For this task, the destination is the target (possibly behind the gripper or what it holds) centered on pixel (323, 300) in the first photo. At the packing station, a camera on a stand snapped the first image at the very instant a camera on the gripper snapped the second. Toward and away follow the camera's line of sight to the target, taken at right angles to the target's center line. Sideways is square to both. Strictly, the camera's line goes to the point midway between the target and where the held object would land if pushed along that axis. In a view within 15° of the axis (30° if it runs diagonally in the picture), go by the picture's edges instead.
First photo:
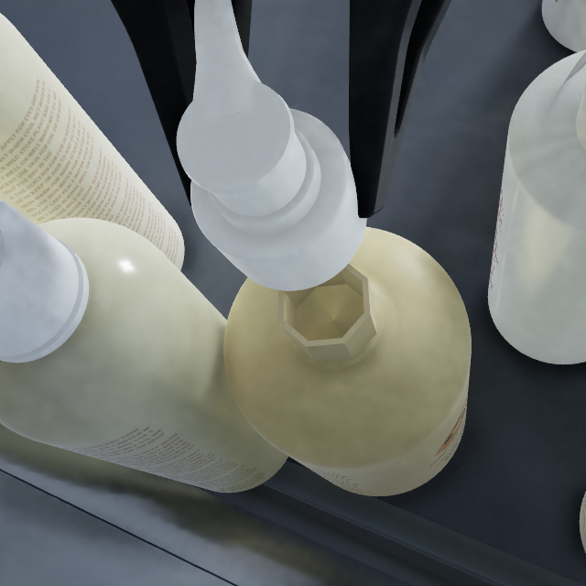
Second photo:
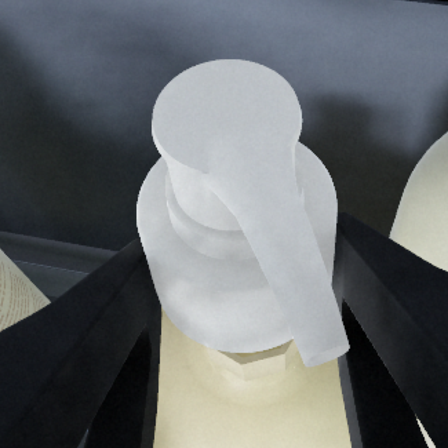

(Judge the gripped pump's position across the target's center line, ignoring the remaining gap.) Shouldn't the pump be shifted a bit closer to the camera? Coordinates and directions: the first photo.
Yes
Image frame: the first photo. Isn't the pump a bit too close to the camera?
No
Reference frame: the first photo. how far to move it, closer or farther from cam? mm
closer, 4.3 mm
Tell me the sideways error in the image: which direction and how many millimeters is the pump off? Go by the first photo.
Right, 1.9 mm
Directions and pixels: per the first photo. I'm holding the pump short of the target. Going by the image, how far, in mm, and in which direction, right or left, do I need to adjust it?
1.9 mm, left
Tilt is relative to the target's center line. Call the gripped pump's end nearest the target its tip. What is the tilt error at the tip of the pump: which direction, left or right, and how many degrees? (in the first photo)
Right, 4°
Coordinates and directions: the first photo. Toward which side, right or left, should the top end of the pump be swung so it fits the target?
right
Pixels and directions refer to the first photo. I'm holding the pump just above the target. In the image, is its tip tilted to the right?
Yes
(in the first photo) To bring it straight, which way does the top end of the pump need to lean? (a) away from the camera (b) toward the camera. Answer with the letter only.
a
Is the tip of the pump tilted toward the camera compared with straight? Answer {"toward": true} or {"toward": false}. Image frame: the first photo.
{"toward": false}
